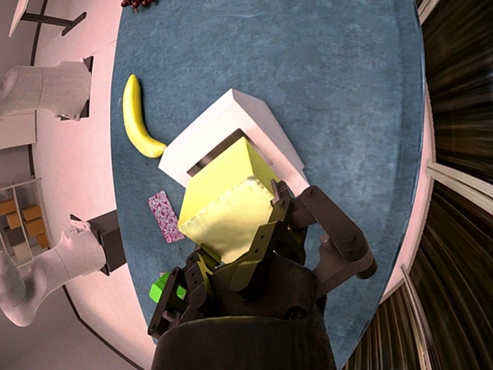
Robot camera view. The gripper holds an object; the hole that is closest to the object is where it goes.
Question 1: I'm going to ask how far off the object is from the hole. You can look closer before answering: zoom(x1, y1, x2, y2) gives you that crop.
zoom(150, 80, 360, 290)
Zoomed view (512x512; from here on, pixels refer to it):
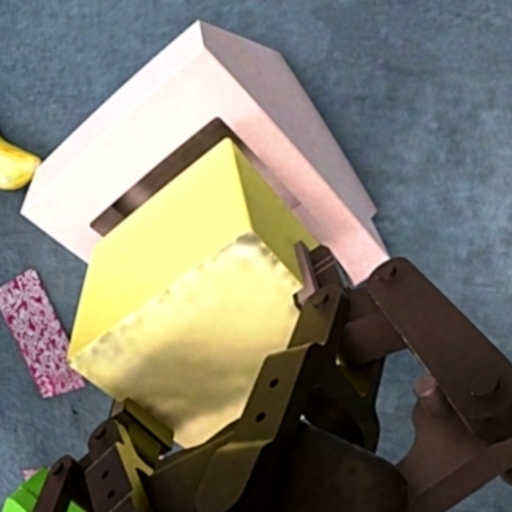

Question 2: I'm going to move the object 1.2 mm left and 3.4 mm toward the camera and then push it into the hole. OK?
Not yet. Swing the object's tail end 8° away from the camera, pivoting on its leading end. Turn it 2° counterclockwise, as seen from its tail end. Then make that move, and push it straight in.

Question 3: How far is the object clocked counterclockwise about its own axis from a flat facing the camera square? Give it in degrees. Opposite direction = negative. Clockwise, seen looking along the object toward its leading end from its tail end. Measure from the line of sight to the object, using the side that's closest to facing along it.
+34
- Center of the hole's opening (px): [208, 226]
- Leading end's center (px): [213, 252]
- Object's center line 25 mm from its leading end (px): [217, 287]
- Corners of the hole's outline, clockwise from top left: [86, 224], [217, 114], [324, 228], [201, 312]
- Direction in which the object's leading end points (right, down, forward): [-0.09, -0.52, 0.85]
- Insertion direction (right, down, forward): [-0.11, -0.63, 0.77]
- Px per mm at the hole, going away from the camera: 1.9
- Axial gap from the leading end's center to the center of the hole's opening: 13.7 mm
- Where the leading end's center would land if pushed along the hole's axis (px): [211, 232]
